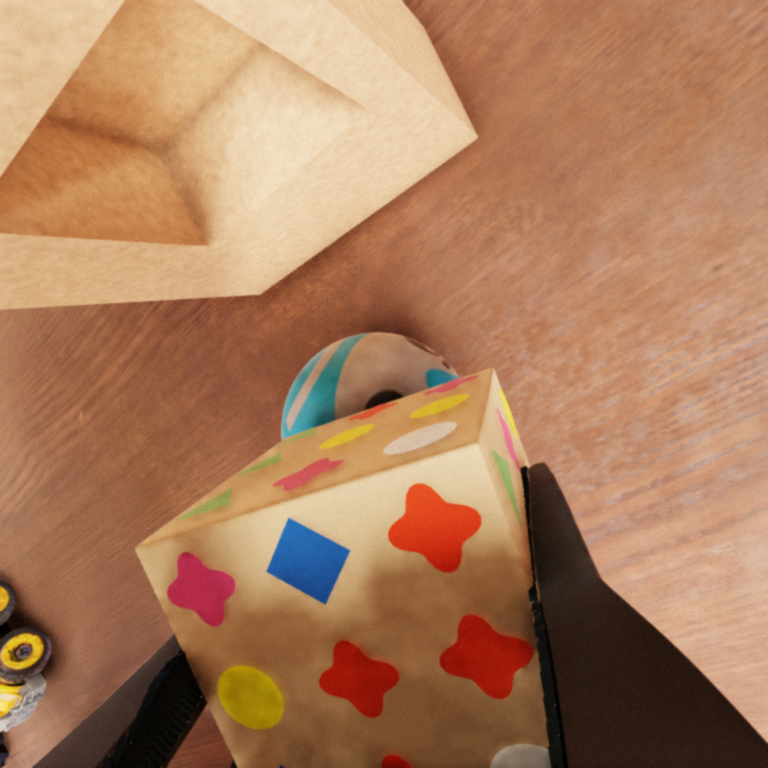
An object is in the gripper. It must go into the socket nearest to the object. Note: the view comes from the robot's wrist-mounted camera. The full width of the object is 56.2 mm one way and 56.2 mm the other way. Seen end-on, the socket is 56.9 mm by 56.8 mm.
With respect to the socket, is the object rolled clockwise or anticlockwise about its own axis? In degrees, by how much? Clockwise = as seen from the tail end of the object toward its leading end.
clockwise, 11°
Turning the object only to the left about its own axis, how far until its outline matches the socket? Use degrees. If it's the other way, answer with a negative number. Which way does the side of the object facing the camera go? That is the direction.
+11
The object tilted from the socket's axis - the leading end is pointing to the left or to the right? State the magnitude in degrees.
right, 4°
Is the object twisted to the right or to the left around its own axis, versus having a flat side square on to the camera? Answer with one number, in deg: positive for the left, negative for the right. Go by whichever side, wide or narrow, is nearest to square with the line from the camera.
+24
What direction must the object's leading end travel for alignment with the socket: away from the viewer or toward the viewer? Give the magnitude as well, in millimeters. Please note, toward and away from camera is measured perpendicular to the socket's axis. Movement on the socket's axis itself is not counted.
away, 3 mm
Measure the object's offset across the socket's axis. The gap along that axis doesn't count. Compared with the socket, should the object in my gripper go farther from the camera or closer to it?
It should go farther from the camera.
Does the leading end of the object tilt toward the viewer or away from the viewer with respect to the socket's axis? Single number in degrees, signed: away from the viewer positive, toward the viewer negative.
-7
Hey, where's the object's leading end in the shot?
(346, 436)
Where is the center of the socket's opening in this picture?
(189, 163)
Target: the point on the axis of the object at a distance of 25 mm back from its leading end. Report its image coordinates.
(394, 554)
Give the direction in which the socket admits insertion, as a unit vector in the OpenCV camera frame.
[-0.44, -0.90, 0.02]
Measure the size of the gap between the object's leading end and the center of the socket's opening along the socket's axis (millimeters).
61 mm
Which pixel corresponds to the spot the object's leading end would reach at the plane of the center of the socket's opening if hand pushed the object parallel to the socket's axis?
(206, 147)
